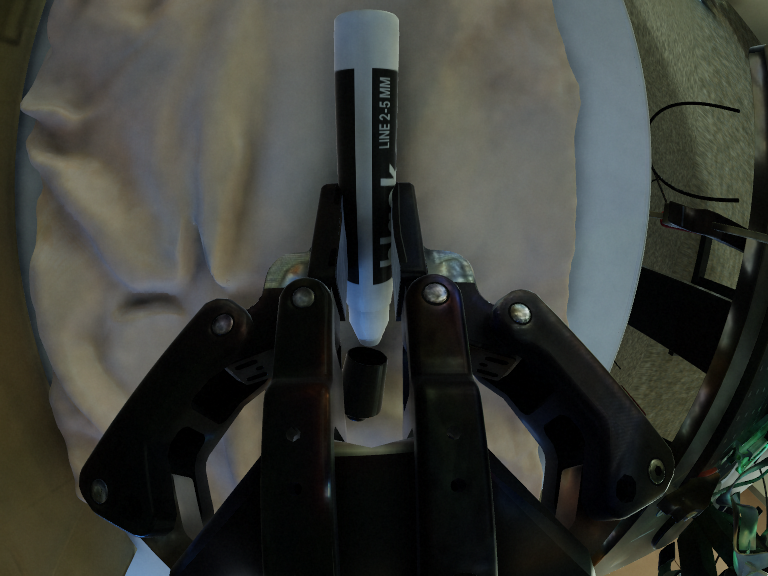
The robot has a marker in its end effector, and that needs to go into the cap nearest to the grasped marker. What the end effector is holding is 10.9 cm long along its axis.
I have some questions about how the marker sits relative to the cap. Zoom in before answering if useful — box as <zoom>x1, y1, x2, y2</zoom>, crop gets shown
<zoom>300, 210, 500, 410</zoom>
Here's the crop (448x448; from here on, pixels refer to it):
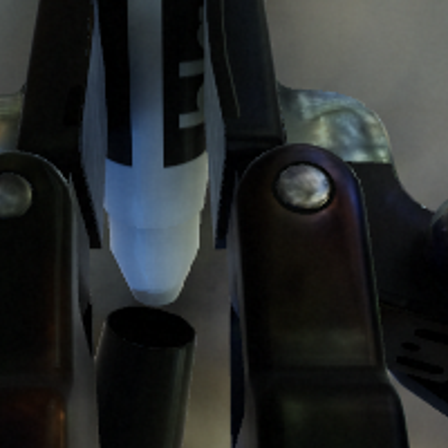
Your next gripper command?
Swing the marker's tail end 9° to the right and 15° away from the viewer, pivoting on its leading end. Shift the marker 3 mm toward the viewer. Then guide it straight in.
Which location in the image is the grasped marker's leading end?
[156, 290]
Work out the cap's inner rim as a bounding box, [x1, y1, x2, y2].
[108, 307, 193, 348]
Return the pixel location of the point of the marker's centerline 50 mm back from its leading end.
[150, 2]
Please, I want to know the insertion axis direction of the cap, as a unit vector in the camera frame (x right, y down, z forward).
[-0.19, 0.95, 0.26]
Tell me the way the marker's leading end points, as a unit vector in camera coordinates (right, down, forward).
[-0.01, 0.87, 0.50]
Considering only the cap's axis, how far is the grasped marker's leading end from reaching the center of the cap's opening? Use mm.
6 mm
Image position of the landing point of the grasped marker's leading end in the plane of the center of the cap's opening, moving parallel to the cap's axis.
[150, 319]
